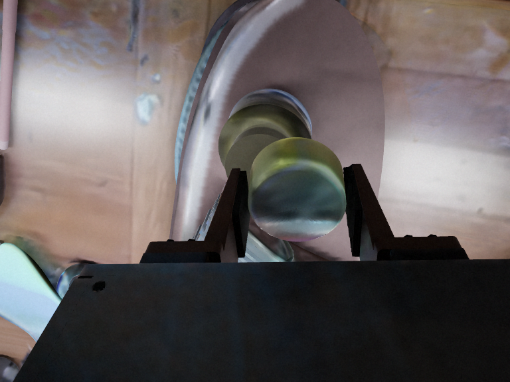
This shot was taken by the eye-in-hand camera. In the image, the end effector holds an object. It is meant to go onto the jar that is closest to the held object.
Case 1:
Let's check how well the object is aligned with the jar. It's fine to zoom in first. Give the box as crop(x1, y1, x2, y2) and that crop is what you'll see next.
crop(180, 80, 420, 320)
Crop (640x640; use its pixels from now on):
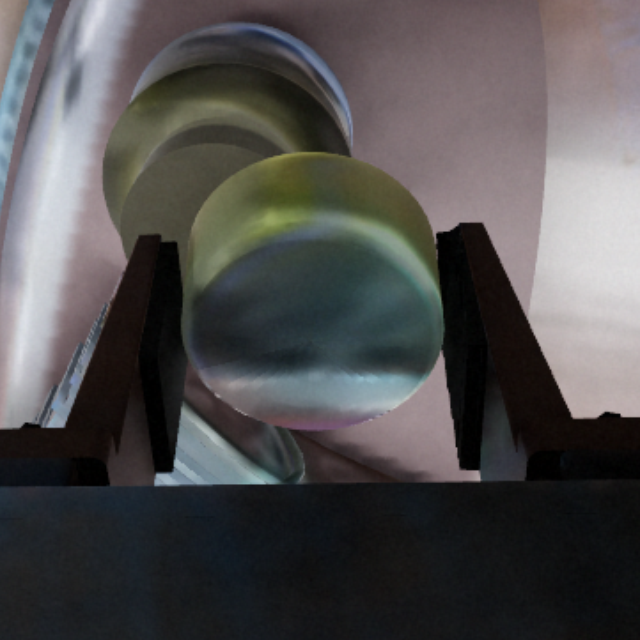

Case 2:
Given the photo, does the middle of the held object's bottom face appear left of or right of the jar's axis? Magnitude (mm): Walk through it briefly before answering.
Leading end at (310, 262), jar at (216, 235)
Gap along the axis ≈ 9.7 mm
Pushed straight on, it lands at (310, 243)
Its miss has a component of 95.0 px right
Scale that way ≈ 5.05 px/mm
Offset = 95.0 / 5.05 = 18.8 mm
So: 18.8 mm right

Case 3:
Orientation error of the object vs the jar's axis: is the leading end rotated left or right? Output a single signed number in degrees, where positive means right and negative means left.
-2

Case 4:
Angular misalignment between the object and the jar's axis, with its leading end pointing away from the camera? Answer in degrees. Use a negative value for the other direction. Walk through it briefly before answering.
Leading end at (310, 262)
20 mm back along its center line: (312, 330)
If it were straight, that would be at (311, 307)
The difference has a component of 24.7 px away from the camera
At about 5.18 px/mm, that's 24.7 / 5.18 = 4.8 mm
Its rear end leans asin(4.8 / 20) = 14° that way, so its leading end points towards the camera
So: -14

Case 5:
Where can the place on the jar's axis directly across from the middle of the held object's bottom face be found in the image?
(212, 253)
